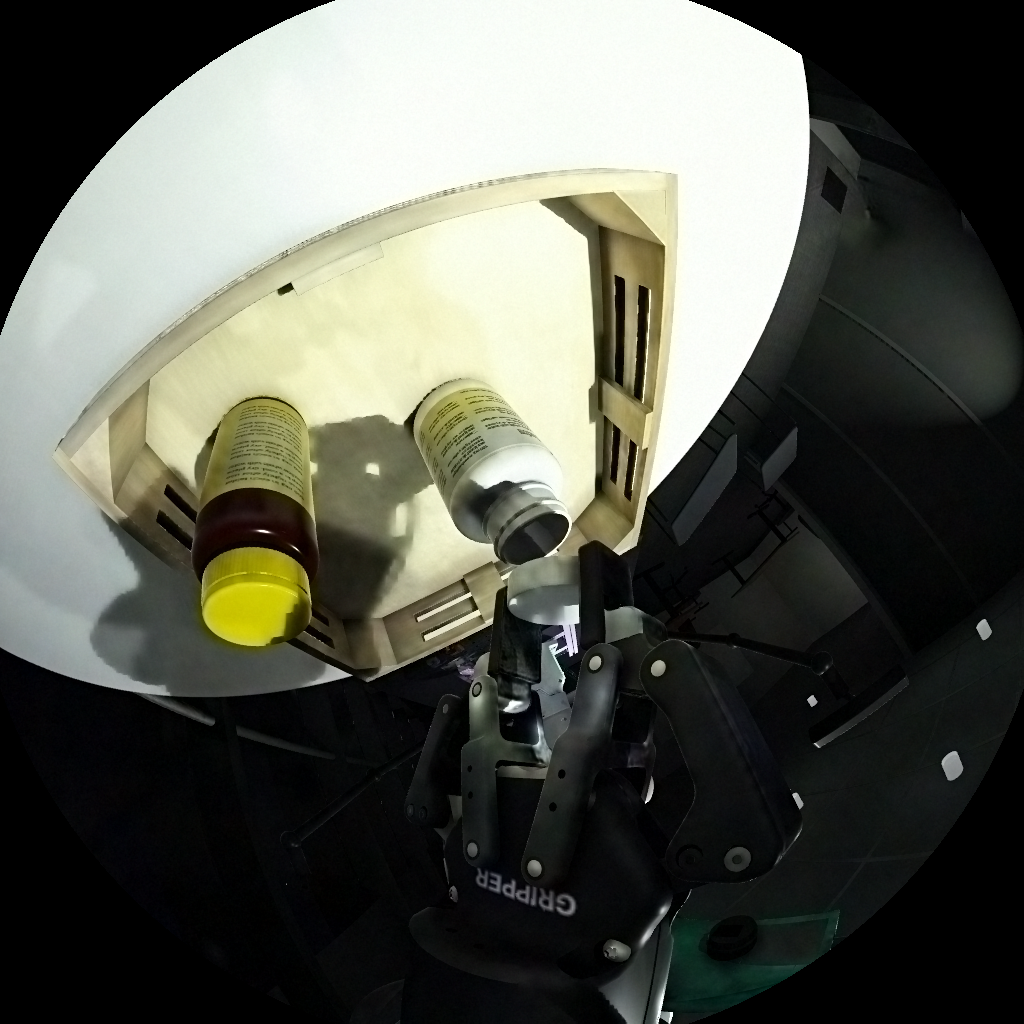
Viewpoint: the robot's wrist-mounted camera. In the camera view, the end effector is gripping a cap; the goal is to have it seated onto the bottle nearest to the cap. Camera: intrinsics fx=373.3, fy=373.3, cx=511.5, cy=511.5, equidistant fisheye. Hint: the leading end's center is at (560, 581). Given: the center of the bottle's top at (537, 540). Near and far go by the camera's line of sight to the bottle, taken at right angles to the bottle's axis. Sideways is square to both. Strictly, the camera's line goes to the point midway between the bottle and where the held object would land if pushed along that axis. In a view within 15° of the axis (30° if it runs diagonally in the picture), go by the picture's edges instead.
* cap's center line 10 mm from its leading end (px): (561, 605)
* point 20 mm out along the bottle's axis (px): (560, 576)
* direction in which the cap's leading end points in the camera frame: [0.03, -0.80, 0.60]

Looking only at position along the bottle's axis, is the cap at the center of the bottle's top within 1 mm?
no
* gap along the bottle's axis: 23.8 mm
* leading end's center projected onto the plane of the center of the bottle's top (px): (531, 537)

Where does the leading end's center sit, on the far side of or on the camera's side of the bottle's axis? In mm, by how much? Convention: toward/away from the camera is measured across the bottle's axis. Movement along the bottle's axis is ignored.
camera's side, 4.9 mm

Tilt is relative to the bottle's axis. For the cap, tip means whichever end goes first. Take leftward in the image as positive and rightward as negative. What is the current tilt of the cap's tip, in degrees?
-27.0°

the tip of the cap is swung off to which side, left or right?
right
